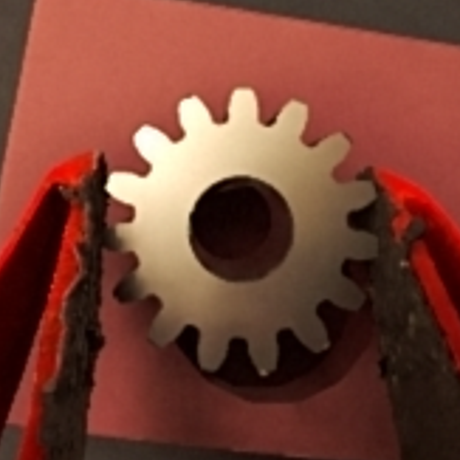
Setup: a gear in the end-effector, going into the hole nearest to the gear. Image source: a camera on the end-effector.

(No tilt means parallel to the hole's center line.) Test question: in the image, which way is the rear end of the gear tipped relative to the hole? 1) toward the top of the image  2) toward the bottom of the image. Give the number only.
2
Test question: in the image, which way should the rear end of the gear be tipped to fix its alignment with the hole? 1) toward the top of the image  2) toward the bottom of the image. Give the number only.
1
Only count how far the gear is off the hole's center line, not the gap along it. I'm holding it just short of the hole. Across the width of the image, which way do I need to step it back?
To the right.
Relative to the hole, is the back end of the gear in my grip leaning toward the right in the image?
No
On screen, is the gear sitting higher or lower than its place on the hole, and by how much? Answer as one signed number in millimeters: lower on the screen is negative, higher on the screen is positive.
+12.6 mm
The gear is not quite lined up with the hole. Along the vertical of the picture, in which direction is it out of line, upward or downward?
Upward
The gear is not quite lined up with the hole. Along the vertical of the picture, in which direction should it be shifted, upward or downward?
Downward
